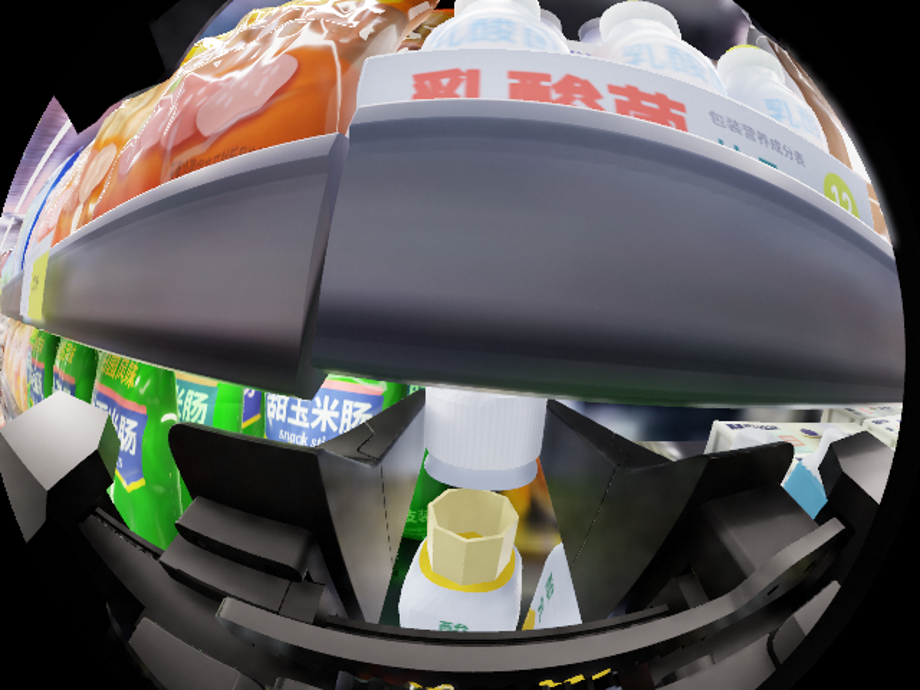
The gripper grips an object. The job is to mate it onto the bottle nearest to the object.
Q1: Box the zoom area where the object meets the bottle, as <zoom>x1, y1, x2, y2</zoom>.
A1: <zoom>380, 360, 640, 620</zoom>
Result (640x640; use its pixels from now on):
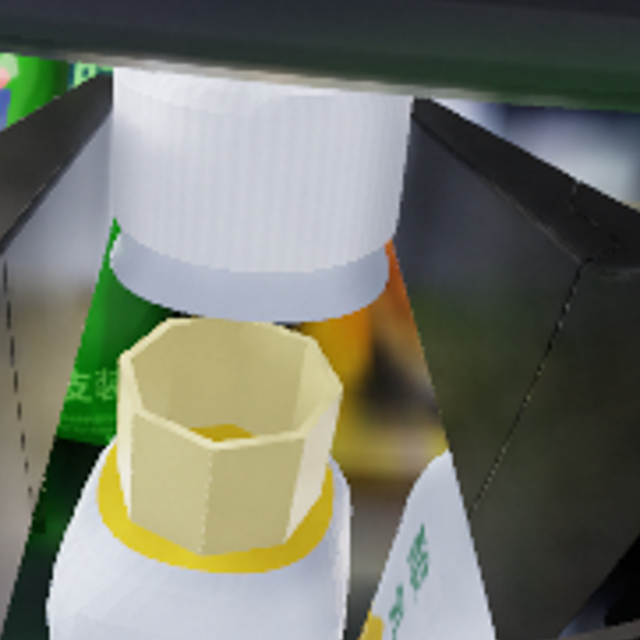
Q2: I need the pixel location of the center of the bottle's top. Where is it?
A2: (230, 374)
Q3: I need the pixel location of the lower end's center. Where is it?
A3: (251, 251)
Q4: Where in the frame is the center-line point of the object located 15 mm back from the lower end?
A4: (259, 145)
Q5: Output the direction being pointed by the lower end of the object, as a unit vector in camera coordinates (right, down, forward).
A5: [-0.05, 0.99, 0.11]
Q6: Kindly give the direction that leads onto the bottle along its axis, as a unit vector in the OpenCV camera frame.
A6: [-0.06, 0.98, 0.18]
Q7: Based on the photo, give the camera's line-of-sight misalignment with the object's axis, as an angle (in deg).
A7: 63.6
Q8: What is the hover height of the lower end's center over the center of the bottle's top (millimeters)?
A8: 18.8
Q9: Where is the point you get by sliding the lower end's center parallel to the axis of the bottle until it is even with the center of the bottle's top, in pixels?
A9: (239, 361)
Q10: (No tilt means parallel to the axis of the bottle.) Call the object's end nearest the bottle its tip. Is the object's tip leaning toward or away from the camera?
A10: It's leaning toward the camera.
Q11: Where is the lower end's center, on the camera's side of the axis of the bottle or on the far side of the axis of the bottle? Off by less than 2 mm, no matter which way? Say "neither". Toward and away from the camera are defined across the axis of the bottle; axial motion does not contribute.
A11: Far side
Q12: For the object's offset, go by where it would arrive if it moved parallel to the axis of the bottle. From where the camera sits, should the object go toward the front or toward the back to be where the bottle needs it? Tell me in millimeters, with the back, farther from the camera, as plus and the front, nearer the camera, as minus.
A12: -3.4 mm
